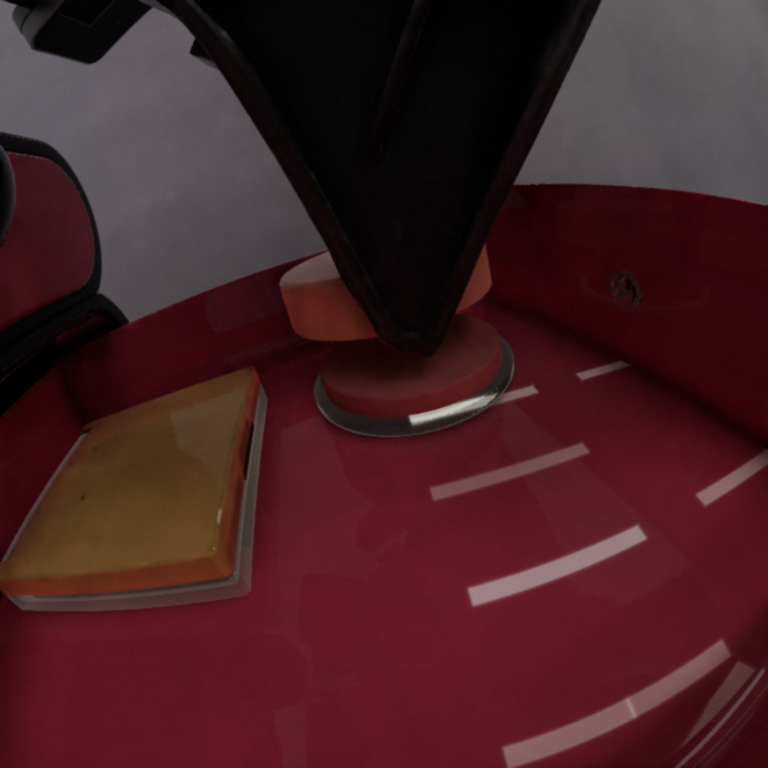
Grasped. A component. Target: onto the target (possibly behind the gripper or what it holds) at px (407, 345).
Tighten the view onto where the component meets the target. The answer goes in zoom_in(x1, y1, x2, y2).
zoom_in(200, 140, 570, 510)
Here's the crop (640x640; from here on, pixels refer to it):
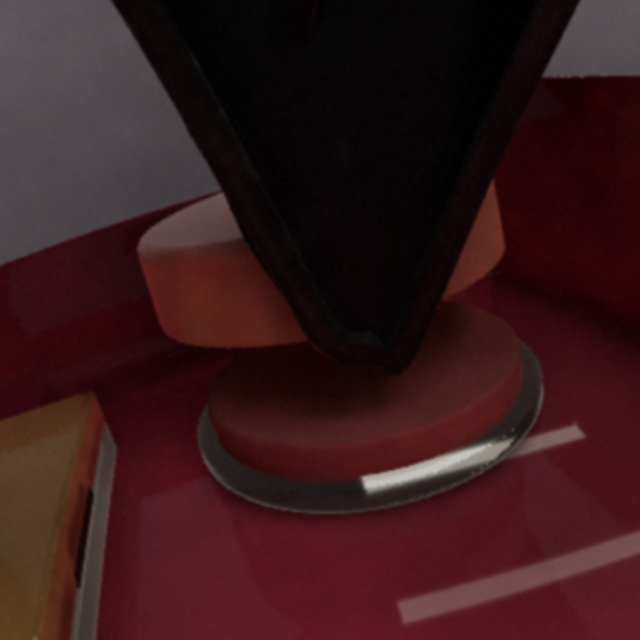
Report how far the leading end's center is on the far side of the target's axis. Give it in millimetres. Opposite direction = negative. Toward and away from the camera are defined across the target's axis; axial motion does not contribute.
10
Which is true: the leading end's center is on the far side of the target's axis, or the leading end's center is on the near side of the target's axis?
Far side
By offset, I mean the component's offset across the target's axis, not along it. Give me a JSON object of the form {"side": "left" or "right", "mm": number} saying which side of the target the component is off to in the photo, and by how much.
{"side": "left", "mm": 2}
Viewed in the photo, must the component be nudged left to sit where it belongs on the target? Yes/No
No
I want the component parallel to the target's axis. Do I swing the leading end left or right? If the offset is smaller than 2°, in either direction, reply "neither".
neither
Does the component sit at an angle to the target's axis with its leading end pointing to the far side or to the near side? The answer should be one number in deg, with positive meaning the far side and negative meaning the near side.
0
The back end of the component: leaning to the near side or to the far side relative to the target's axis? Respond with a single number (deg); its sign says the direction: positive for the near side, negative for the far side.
0
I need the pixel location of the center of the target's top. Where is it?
(359, 356)
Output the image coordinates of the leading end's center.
(329, 269)
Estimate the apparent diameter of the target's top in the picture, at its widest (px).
320
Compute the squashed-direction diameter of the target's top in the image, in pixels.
133
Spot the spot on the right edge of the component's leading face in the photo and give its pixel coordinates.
(496, 233)
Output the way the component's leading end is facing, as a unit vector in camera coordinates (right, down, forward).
[0.23, 0.84, 0.49]
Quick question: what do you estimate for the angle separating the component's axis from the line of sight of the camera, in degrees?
74
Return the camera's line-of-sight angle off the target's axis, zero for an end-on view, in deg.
66
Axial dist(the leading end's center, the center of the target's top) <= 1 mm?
No
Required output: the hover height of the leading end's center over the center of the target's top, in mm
12
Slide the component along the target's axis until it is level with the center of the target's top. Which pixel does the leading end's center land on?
(343, 334)
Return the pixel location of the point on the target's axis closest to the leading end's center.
(344, 285)
